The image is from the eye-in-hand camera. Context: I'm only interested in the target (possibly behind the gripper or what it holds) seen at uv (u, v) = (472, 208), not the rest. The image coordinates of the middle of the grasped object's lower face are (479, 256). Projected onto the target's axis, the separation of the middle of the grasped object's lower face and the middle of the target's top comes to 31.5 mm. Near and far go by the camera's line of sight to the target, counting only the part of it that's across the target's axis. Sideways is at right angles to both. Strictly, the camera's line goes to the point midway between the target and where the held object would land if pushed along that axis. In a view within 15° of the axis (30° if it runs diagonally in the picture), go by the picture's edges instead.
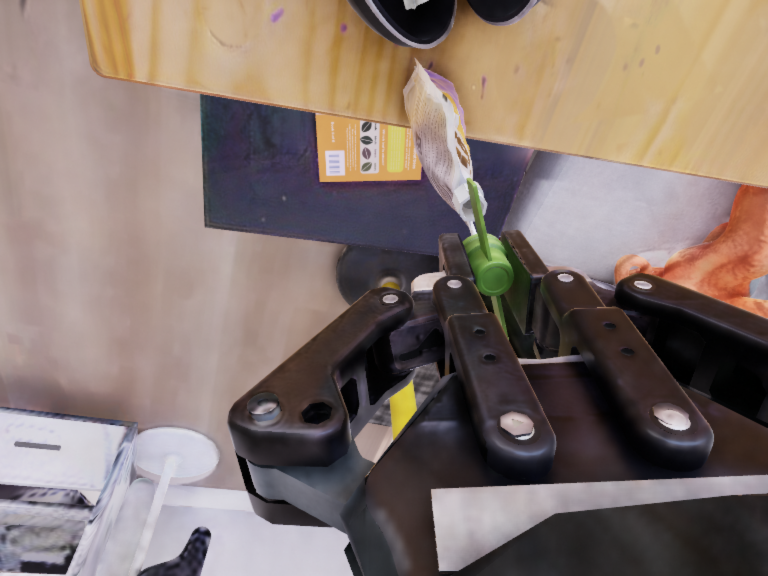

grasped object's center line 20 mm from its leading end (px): (495, 280)
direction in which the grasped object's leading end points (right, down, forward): [-0.09, -0.46, 0.88]
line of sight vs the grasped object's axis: 29 deg
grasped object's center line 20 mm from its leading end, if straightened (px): (494, 288)
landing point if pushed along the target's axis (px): (460, 215)
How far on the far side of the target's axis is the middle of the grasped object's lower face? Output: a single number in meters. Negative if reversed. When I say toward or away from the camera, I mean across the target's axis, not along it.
0.000
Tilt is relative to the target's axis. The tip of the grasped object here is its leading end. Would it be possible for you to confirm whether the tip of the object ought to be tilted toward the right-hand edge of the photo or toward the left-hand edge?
It ought to be tilted toward the right-hand edge.
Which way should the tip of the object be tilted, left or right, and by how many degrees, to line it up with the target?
Right, 5 degrees
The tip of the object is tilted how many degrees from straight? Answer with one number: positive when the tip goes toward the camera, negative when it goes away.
-8°
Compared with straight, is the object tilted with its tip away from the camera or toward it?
It's tilted with its tip away from the camera.
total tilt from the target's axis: 9 deg
